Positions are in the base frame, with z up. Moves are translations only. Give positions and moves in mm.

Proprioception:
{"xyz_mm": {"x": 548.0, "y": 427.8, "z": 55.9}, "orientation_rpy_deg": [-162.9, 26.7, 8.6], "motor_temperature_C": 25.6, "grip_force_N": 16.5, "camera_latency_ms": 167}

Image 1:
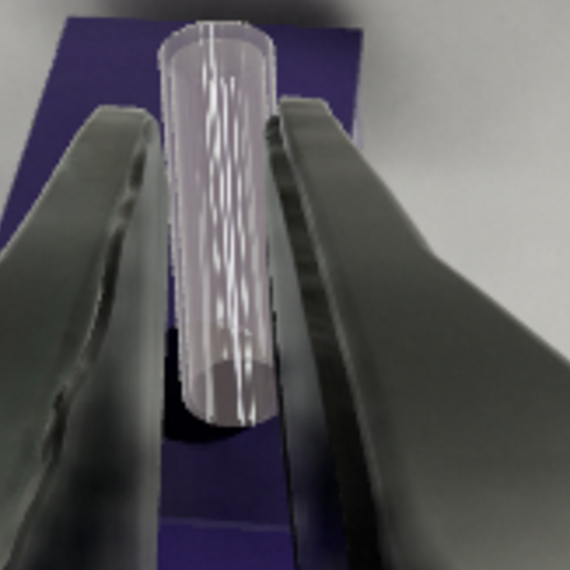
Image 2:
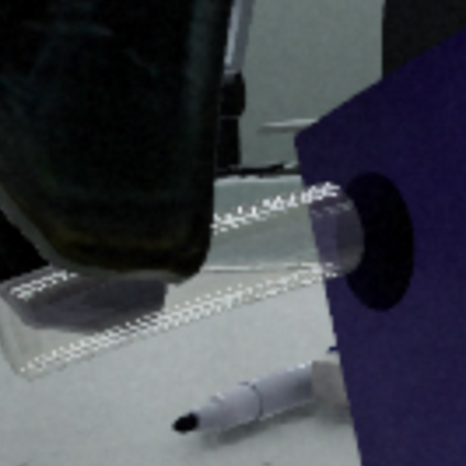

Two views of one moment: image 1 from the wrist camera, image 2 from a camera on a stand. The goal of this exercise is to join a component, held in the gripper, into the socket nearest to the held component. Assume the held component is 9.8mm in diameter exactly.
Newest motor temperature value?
25.6 C

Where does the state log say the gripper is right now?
{"x": 548.0, "y": 427.8, "z": 55.9}
